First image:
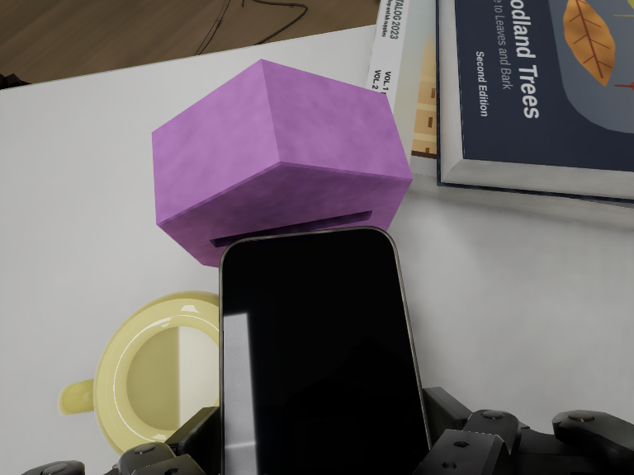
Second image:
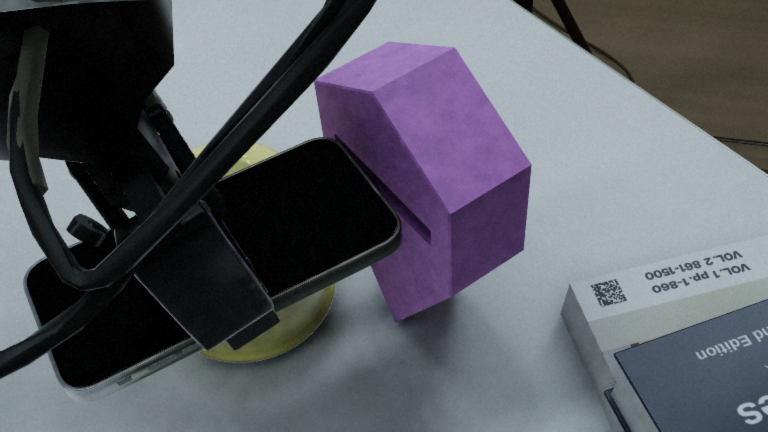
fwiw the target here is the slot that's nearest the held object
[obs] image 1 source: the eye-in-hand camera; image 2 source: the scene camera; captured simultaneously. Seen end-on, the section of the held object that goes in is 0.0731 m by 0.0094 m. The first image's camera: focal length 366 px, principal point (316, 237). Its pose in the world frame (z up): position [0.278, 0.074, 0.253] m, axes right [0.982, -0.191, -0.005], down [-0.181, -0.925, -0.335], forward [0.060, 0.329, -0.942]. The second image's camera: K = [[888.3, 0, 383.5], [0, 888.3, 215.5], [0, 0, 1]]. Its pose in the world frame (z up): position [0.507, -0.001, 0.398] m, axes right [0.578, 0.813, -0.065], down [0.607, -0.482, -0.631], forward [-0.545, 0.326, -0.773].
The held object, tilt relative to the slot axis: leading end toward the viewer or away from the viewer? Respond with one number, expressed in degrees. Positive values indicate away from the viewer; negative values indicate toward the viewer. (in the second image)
-3

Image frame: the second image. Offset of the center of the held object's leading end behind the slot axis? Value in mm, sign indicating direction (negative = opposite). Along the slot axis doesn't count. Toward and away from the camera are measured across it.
-13

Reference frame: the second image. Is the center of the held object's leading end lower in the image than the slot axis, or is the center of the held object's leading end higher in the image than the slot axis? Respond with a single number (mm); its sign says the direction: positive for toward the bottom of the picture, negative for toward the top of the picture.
-4

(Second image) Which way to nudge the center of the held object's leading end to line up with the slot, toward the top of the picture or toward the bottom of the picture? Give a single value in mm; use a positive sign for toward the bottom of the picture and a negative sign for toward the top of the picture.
4

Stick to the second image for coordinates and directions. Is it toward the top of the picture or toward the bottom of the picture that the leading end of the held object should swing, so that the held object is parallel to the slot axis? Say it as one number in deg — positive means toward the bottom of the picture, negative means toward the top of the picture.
-5

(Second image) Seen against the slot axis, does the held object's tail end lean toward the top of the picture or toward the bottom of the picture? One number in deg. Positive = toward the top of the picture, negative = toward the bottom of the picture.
5

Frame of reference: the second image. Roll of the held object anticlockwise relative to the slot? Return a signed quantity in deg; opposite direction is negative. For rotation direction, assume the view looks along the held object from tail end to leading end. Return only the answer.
2

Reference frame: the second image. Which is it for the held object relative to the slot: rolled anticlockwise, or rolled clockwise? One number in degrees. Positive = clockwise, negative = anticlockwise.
-2
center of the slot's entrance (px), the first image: (292, 229)
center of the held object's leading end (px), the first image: (306, 234)
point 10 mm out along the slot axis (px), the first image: (296, 249)
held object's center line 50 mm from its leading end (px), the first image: (317, 356)
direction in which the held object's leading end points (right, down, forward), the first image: [-0.10, -0.94, 0.34]
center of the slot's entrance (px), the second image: (380, 187)
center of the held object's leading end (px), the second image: (370, 184)
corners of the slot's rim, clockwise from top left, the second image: (334, 132), (430, 230), (431, 247), (336, 149)
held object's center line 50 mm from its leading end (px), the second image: (267, 232)
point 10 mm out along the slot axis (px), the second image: (362, 198)
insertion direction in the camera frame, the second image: [0.81, -0.48, 0.33]
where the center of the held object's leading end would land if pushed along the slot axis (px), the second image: (385, 175)
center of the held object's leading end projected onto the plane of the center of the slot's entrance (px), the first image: (302, 216)
